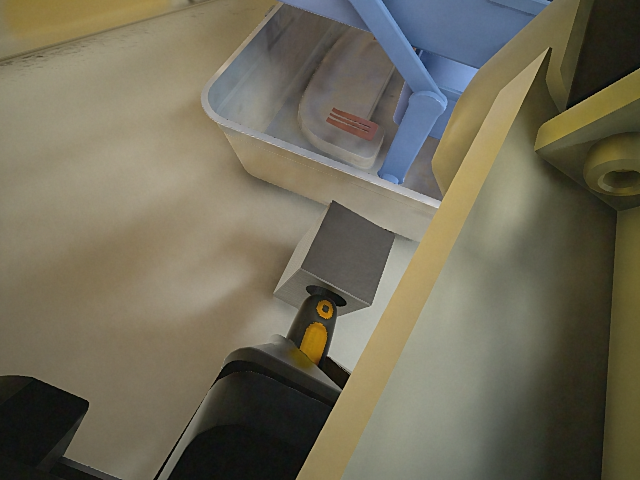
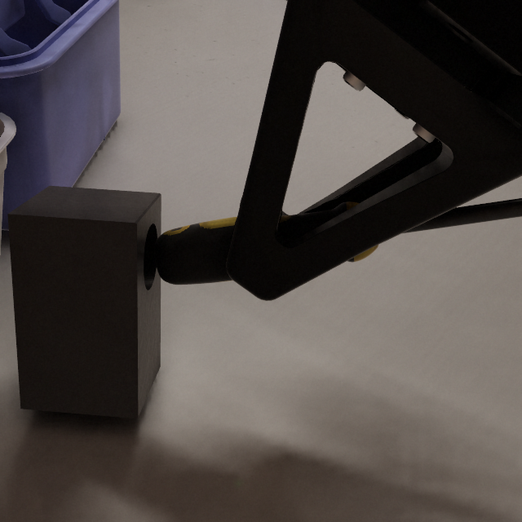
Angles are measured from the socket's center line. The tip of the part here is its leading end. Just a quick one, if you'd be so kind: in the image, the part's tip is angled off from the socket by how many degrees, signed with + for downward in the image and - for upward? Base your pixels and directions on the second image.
+12°
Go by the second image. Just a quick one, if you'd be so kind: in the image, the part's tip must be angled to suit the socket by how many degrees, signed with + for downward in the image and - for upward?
-12°
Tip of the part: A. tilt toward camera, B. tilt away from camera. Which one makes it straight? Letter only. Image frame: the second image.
A
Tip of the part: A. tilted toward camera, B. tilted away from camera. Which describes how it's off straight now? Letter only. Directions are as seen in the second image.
B
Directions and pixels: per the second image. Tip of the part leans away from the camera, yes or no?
Yes
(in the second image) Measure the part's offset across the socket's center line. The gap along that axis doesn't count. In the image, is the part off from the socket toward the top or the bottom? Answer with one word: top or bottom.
bottom
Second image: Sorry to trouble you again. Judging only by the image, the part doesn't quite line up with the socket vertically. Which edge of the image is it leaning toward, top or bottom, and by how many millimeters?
Bottom, 0.7 mm
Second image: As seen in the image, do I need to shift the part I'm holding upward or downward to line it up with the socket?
upward
